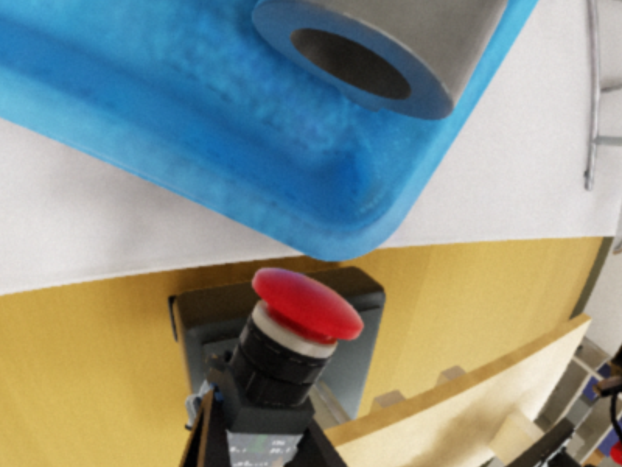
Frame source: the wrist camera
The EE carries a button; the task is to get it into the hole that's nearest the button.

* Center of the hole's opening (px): (350, 65)
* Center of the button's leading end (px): (317, 285)
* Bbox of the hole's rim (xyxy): [289, 28, 411, 99]
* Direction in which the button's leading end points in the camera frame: [0.46, -0.86, -0.21]
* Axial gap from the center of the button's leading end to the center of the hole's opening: 68 mm
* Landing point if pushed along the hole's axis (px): (418, 98)
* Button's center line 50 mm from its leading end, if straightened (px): (256, 399)
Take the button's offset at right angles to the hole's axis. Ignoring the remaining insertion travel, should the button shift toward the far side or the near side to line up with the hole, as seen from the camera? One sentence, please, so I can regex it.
It should shift toward the far side.
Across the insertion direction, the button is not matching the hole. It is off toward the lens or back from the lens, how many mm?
Toward the lens, 3 mm.
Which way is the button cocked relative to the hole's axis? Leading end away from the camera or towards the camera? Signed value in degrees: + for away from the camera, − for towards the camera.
5
